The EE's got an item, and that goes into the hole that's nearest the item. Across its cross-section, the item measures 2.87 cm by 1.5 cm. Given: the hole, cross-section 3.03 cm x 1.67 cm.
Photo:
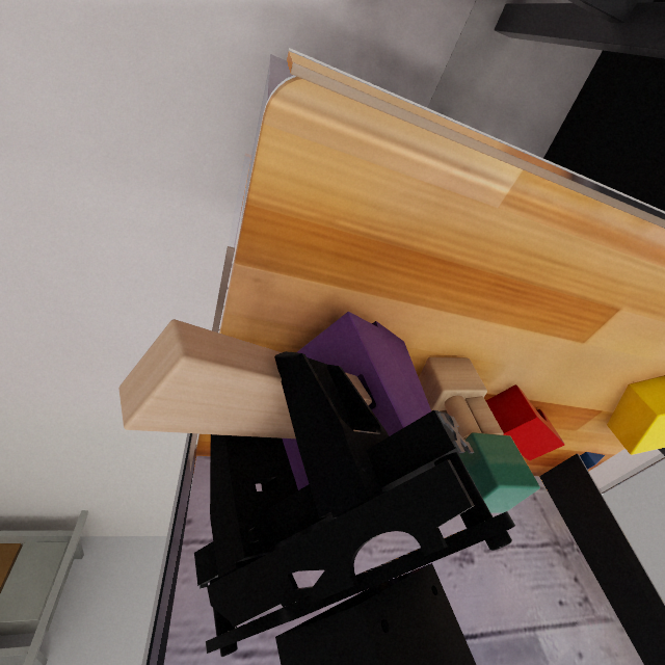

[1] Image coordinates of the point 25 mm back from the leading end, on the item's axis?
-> (306, 402)
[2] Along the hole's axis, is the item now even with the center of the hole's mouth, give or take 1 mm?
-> Yes
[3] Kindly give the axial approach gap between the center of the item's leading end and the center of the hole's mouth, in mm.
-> 0.6
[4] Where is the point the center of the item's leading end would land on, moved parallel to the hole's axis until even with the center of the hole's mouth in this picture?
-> (343, 408)
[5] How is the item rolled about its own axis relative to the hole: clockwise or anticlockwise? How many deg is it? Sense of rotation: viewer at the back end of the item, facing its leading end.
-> 9° anticlockwise
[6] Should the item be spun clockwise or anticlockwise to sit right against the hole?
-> clockwise
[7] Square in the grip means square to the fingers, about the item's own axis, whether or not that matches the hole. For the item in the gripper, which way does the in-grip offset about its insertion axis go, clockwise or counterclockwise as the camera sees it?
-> counterclockwise
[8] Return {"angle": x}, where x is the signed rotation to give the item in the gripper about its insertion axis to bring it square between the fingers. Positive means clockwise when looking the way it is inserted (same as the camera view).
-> {"angle": 8}
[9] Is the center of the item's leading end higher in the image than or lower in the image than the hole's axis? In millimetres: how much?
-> 0.9 mm lower
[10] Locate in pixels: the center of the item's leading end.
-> (342, 408)
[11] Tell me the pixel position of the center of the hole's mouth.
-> (343, 406)
